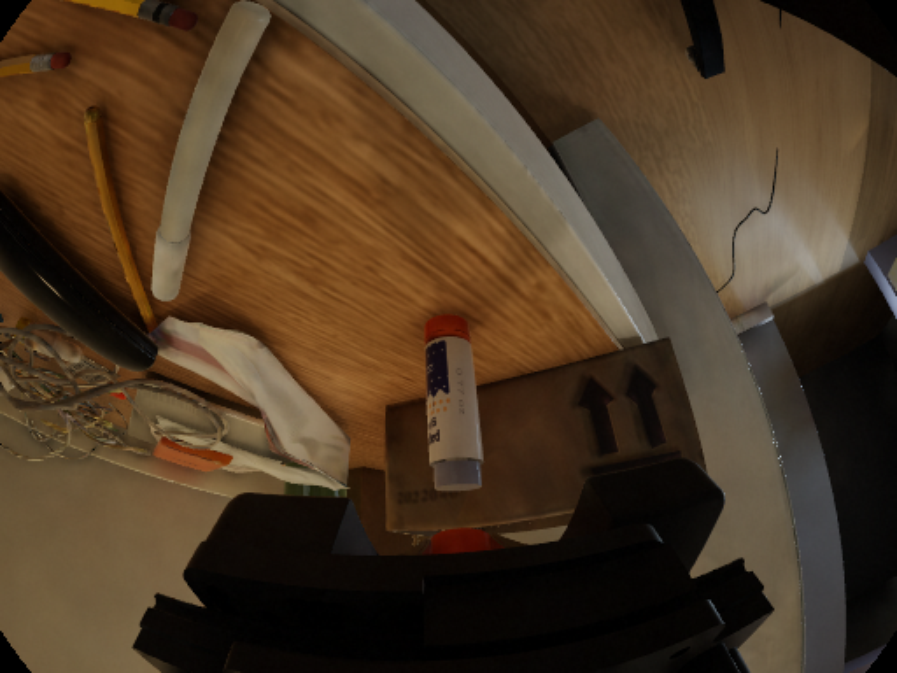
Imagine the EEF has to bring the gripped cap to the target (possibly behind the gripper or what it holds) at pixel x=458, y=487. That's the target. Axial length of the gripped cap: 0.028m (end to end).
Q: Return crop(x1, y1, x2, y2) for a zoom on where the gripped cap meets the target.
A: crop(350, 420, 530, 600)
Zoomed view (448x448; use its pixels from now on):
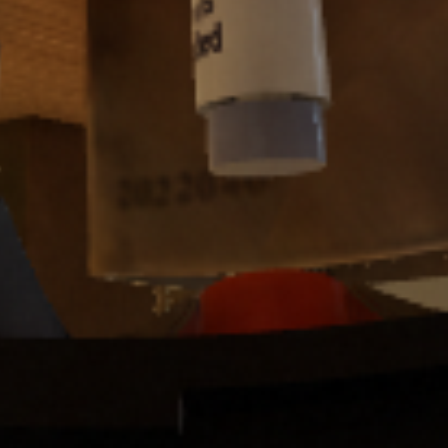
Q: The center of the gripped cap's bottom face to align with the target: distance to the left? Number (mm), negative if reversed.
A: 0
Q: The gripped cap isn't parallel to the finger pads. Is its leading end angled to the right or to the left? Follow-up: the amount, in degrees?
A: Can't tell exactly from this view: somewhere between 16 degrees left and 15 degrees right. A closer look or another angle would help.
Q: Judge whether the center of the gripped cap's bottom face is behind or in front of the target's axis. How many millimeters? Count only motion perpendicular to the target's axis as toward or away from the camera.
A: Hard to tell from this view: somewhere between 20 mm in front and 3 mm behind. I'd look again from closer, or from another side.
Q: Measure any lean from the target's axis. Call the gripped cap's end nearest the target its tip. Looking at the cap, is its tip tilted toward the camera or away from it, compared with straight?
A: away
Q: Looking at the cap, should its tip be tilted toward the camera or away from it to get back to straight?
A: toward
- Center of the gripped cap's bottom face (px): (273, 300)
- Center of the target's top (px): (267, 168)
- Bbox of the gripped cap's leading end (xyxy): [197, 268, 348, 327]
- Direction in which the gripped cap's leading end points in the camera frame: [-0.04, -0.57, 0.82]
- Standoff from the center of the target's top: 25 mm
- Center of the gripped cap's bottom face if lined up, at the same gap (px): (274, 300)
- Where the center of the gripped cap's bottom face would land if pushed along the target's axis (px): (266, 167)
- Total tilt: 23 degrees
